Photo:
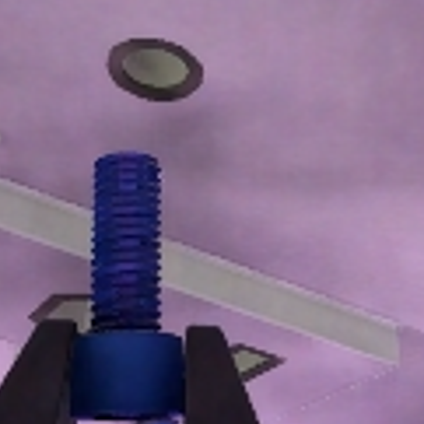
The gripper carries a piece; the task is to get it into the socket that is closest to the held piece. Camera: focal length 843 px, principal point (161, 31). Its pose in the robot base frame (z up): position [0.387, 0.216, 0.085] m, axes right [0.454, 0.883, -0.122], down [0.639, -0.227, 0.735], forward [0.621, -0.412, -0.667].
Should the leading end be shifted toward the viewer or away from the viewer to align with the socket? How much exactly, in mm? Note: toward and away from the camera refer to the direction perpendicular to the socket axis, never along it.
Toward, 3 mm
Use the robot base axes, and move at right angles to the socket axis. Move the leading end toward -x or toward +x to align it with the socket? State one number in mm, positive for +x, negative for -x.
-1
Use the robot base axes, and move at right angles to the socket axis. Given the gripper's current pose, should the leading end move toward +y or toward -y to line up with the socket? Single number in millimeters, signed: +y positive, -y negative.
3
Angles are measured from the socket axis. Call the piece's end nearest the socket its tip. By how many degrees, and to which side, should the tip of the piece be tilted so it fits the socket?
10.1° to the right
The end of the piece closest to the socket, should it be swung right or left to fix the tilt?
It should be swung right.
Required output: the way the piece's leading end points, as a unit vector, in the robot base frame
[-0.29, -0.01, -0.96]
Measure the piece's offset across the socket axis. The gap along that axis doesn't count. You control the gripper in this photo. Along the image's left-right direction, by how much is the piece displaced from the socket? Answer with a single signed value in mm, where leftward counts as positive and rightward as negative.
+1 mm
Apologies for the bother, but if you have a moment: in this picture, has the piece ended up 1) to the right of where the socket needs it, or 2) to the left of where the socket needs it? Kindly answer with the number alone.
2
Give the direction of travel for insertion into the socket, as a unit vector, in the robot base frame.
[0.00, 0.00, -1.00]
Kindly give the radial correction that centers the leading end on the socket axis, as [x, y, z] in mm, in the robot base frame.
[-1.4, 2.7, 0.0]
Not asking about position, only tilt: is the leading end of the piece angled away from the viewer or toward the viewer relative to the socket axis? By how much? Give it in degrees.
Toward, 13.9 degrees
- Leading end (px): (127, 163)
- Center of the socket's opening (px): (154, 70)
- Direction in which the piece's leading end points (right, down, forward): [-0.03, -0.89, 0.46]
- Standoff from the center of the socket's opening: 13 mm
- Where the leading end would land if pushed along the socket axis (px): (141, 81)
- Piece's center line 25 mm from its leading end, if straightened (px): (91, 366)
